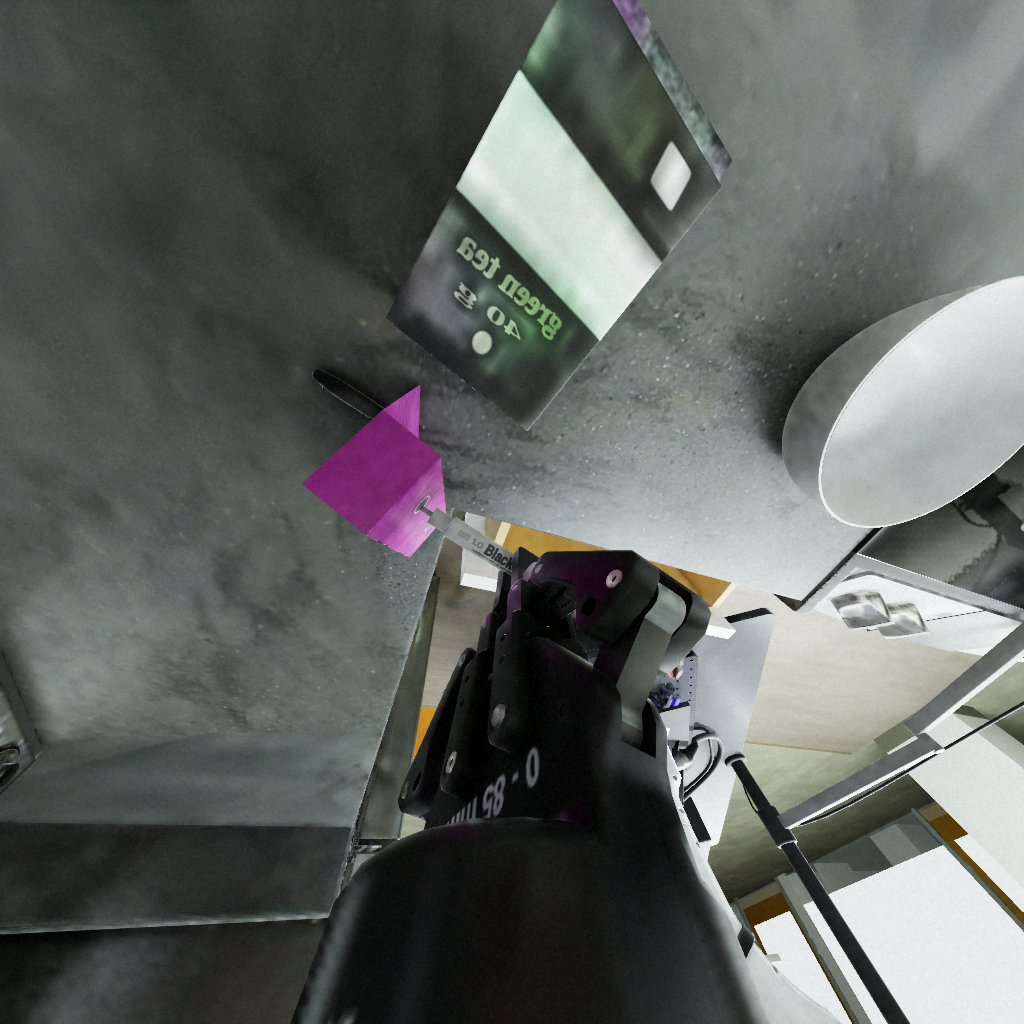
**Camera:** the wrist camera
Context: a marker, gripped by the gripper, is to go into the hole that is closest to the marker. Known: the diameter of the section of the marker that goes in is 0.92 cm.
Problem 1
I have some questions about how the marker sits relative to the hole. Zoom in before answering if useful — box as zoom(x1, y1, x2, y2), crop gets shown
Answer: zoom(390, 460, 490, 560)
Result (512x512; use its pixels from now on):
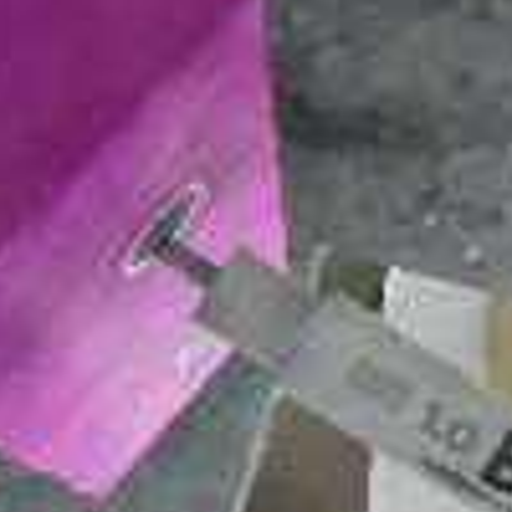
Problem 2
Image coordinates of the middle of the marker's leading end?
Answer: (155, 243)
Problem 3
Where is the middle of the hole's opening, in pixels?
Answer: (164, 228)
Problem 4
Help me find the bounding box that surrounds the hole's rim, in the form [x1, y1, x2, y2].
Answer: [128, 188, 199, 267]
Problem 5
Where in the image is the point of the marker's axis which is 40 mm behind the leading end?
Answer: (480, 448)
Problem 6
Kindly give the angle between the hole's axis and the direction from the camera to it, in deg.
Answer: 77.2 deg
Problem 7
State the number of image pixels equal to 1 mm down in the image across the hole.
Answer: 9.4
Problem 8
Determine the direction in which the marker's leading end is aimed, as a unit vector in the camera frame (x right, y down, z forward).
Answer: [-0.82, -0.55, -0.19]
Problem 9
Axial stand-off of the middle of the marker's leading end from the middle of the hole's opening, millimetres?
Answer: 2 mm
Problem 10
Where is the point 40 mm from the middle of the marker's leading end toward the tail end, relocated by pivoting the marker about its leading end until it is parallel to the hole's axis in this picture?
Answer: (459, 487)
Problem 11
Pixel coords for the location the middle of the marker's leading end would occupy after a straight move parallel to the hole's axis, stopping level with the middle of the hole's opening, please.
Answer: (140, 230)
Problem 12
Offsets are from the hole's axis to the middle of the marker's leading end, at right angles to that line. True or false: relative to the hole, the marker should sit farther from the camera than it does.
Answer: True
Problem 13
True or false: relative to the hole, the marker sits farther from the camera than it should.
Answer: False
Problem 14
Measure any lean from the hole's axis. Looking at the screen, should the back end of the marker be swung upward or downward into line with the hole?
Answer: downward
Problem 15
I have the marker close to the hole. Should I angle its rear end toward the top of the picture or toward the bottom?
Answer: Bottom
